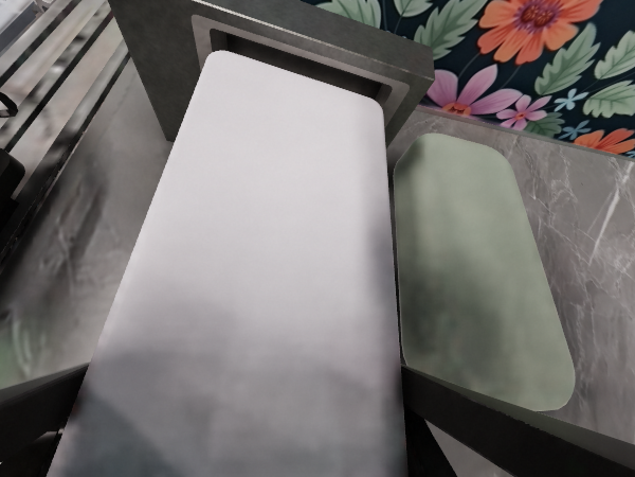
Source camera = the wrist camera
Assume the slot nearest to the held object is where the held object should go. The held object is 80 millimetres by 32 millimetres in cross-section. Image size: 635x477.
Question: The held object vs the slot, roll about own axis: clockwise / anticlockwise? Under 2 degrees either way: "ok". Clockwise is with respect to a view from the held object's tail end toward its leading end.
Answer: clockwise
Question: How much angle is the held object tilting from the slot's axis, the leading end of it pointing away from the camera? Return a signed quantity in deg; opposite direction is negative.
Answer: -1
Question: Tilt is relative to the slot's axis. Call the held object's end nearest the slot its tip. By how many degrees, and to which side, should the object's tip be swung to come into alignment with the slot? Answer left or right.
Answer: 5 degrees, right
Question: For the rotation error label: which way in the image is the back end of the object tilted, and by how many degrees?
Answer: Right, 5°
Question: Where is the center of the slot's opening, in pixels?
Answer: (298, 94)
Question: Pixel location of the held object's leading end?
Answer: (296, 102)
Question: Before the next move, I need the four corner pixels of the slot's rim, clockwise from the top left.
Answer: (208, 26), (394, 86), (362, 142), (218, 101)
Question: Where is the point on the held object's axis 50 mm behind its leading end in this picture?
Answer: (285, 187)
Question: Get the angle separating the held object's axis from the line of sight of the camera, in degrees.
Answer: 40 degrees
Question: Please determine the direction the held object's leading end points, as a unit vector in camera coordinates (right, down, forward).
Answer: [0.07, -0.91, 0.42]
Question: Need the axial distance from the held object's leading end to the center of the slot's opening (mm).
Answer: 6.5 mm
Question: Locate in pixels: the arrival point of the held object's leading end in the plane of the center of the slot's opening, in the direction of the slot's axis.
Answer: (298, 94)
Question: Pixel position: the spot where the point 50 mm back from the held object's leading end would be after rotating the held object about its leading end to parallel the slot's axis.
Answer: (274, 183)
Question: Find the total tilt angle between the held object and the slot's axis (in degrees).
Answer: 5 degrees
